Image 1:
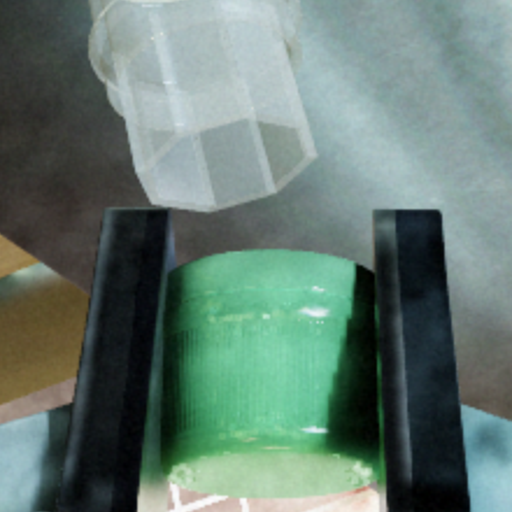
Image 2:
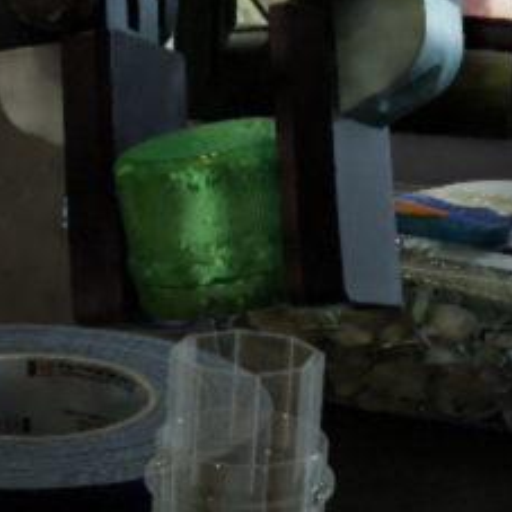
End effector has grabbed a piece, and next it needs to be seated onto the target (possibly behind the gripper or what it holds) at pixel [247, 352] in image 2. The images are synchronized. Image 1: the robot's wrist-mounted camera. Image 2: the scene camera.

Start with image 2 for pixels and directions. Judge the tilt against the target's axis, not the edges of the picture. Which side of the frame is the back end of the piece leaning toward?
Left

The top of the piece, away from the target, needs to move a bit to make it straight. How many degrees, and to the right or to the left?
14° to the right

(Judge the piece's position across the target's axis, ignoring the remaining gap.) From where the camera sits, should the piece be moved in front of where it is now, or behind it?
behind

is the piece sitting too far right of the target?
no
